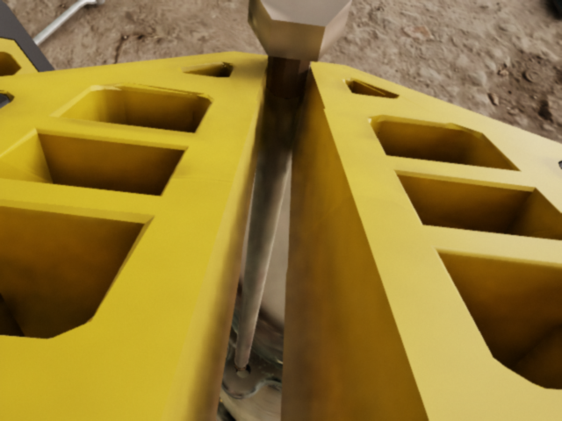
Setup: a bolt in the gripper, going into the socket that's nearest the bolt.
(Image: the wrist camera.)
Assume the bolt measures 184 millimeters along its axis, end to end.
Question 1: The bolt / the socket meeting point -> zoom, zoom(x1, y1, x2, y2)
zoom(190, 320, 290, 420)
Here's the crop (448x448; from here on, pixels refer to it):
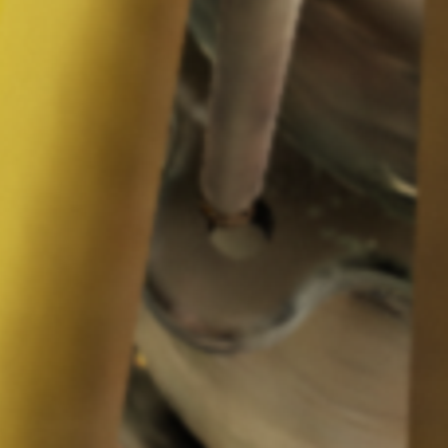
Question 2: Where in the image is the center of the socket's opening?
(240, 225)
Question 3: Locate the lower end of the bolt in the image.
(227, 200)
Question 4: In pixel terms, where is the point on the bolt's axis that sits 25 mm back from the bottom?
(238, 136)
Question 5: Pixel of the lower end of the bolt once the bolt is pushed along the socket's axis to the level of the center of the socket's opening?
(227, 202)
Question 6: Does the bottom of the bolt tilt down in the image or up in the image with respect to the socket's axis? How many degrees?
2° up
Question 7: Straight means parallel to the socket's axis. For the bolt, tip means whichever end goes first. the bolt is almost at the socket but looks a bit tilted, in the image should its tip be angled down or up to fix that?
its tip should be angled down.
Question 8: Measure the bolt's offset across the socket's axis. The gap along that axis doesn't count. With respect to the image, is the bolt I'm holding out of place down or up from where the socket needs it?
up
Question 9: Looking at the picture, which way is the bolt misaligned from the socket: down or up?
Up
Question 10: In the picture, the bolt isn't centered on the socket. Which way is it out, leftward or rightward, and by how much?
Leftward, 1.3 mm
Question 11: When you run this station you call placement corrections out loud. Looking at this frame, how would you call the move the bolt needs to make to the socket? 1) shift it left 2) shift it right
2
